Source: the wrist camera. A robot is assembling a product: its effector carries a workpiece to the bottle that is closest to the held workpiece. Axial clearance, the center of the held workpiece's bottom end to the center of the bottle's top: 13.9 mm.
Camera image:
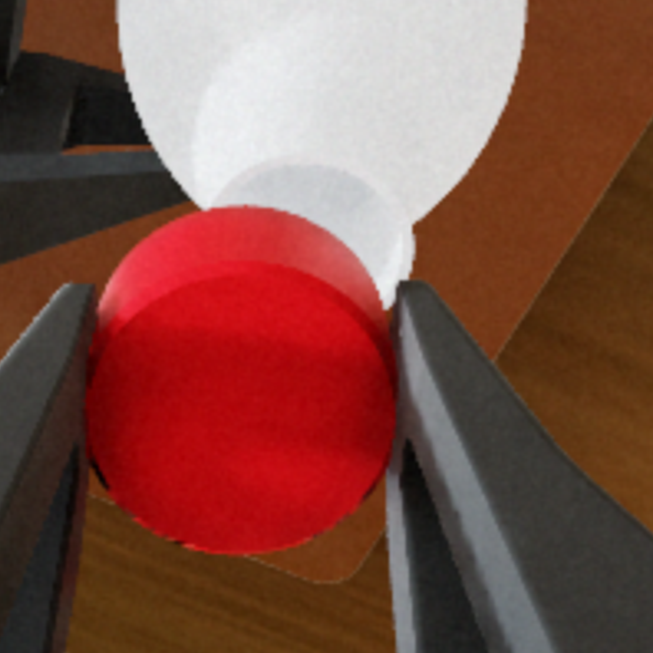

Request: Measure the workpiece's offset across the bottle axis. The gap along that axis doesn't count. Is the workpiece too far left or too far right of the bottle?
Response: left

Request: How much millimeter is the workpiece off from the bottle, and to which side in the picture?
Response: 6 mm to the left

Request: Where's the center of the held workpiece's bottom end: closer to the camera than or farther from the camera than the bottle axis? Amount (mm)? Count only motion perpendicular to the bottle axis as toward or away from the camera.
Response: farther, 4 mm

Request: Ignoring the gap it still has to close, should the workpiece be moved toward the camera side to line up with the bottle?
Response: Yes

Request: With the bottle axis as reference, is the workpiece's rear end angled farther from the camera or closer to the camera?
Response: closer

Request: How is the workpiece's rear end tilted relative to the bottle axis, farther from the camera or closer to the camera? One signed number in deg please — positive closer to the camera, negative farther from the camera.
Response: +8.1

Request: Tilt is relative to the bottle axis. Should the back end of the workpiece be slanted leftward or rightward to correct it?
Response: It should be slanted leftward.
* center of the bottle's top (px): [306, 249]
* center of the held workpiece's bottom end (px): [241, 342]
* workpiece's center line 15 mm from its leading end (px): [241, 415]
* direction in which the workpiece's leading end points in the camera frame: [-0.03, -0.23, 0.97]
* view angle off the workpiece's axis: 26.3°
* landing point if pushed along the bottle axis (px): [251, 274]
